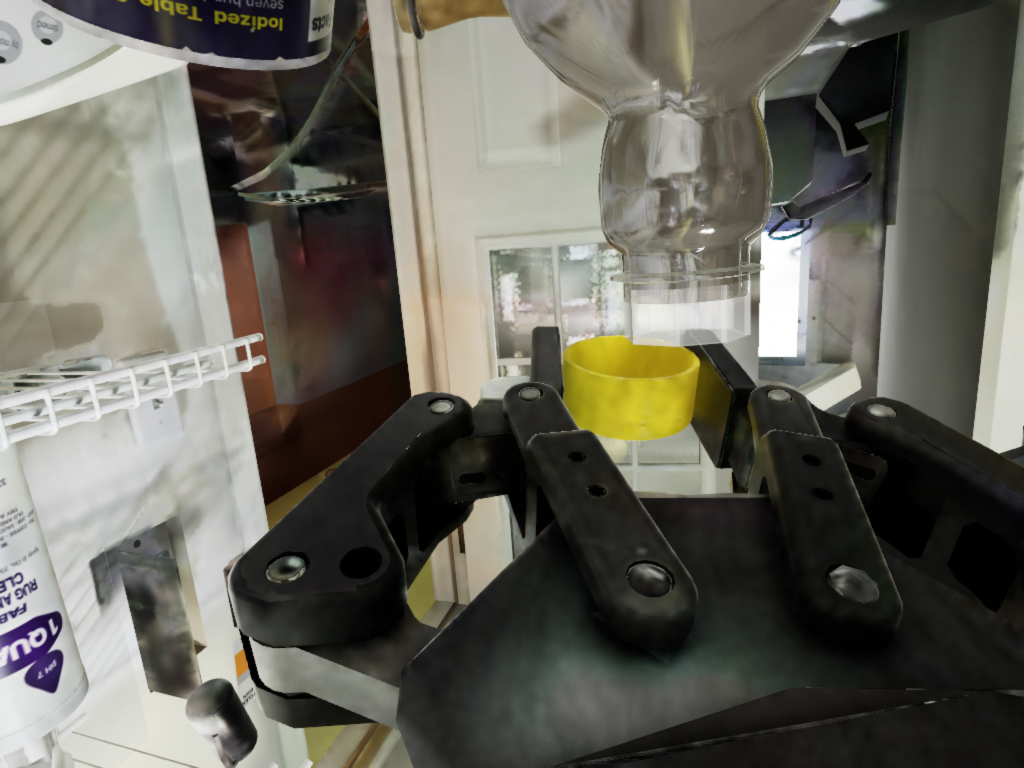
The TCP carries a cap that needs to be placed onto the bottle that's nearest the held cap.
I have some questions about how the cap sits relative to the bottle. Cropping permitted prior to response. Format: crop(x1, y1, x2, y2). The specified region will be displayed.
crop(500, 140, 890, 530)
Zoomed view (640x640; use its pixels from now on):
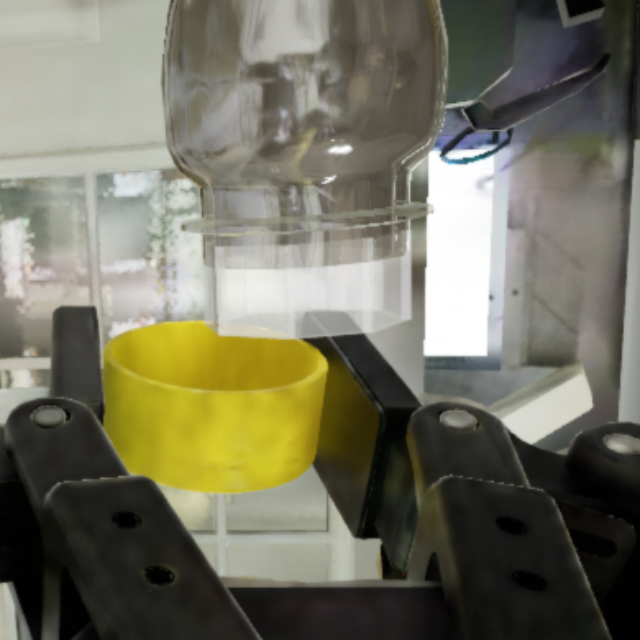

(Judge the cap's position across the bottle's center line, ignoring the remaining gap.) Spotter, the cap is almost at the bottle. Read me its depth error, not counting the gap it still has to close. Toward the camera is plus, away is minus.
-4.4 mm

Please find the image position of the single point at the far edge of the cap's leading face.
(218, 320)

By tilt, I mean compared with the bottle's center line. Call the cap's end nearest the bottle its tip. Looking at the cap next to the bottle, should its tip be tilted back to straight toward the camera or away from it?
Its tip should be tilted back away from the camera.

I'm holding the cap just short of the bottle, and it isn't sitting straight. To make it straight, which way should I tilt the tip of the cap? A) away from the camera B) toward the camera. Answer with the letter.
A

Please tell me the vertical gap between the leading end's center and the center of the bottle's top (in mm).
4.9

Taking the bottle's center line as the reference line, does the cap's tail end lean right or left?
left

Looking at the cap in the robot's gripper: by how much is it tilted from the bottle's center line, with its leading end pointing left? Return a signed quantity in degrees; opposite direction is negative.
-6

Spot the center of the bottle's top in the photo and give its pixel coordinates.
(304, 323)

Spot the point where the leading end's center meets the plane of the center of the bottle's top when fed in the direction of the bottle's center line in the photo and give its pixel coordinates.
(212, 322)

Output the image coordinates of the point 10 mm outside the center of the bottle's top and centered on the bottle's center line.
(304, 389)
